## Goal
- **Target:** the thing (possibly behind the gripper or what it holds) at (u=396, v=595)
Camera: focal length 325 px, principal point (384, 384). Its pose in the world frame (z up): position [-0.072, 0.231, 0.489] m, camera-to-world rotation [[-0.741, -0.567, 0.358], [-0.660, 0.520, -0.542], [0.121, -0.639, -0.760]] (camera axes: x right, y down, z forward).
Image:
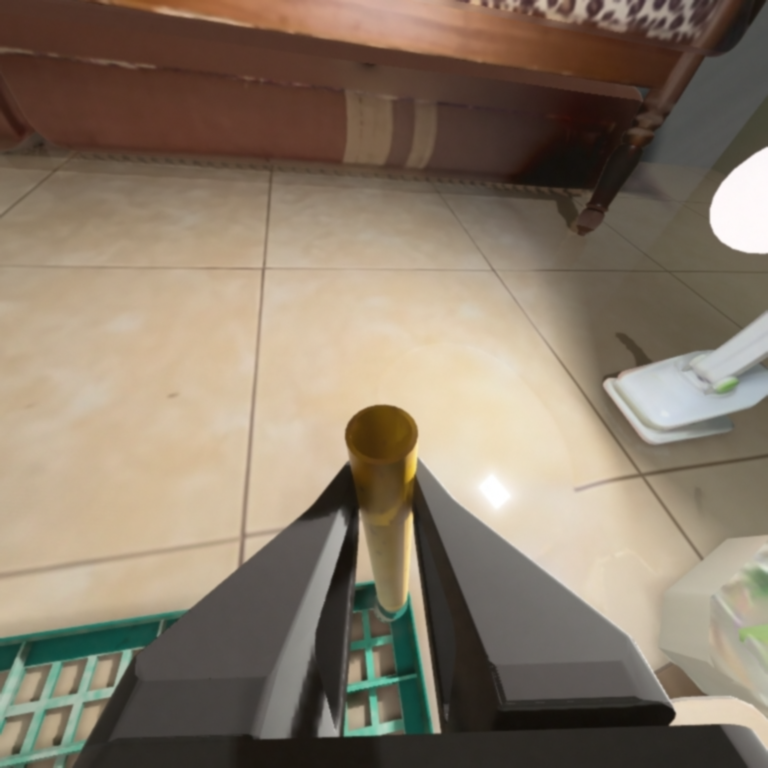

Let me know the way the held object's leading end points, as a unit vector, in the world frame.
[-0.17, -0.05, -0.98]
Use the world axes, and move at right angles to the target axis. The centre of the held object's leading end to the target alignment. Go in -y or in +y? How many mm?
3 mm -y
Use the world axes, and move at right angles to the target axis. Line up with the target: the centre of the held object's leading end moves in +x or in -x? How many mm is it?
3 mm -x
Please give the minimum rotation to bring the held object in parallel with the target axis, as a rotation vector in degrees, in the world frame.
[3, -10, 0]
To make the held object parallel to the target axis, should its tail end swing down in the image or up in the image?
Down
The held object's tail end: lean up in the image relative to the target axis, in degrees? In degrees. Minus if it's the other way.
4
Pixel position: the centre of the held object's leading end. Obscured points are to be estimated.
(392, 593)
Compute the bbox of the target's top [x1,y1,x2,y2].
[385, 582, 408, 609]
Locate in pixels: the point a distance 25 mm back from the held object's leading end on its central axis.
(391, 583)
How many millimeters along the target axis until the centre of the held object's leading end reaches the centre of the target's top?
Unclear from nearly end-on: about 0 to 25 mm. A look from the side would settle it.
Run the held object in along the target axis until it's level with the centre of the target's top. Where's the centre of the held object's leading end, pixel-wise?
(390, 595)
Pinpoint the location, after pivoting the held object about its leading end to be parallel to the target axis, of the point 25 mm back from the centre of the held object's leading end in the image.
(398, 587)
